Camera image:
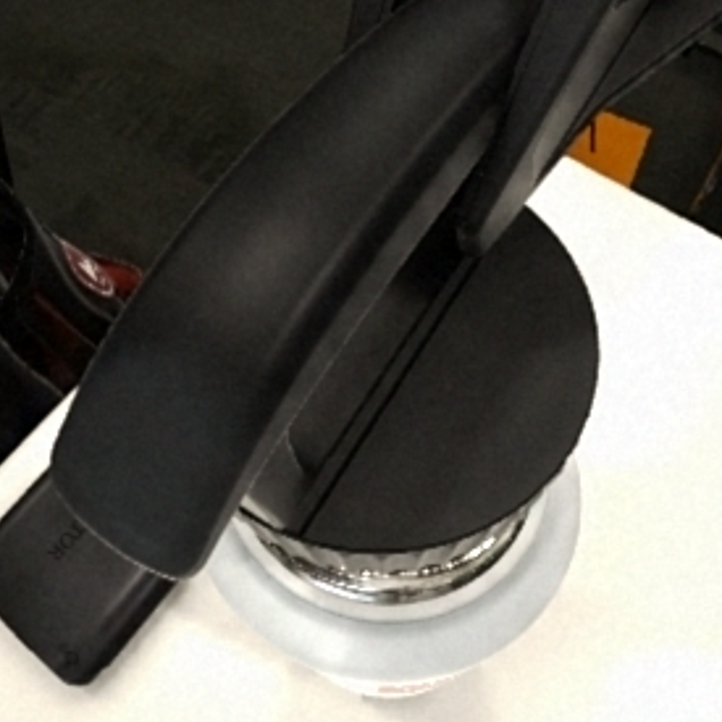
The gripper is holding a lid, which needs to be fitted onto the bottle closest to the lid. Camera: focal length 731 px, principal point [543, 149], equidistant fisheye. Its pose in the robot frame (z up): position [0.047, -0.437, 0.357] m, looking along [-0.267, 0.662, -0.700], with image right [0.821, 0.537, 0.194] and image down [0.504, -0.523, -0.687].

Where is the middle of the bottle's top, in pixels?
[384, 425]

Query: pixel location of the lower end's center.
[375, 378]

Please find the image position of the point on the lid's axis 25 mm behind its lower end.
[373, 309]

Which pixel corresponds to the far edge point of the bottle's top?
[387, 291]

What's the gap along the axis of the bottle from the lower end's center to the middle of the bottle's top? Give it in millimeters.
10.7 mm

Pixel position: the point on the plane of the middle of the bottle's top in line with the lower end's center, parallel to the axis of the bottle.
[375, 403]

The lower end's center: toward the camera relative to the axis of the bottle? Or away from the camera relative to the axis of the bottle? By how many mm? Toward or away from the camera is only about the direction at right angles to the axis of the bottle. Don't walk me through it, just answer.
Away, 4.4 mm

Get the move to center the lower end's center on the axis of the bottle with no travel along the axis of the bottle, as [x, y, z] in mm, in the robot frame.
[4.1, -2.3, 0.0]

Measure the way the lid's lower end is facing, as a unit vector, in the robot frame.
[-0.01, 0.04, -1.00]

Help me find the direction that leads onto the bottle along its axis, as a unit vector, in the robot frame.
[0.00, 0.00, -1.00]

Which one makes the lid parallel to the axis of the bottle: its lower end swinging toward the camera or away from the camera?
Toward
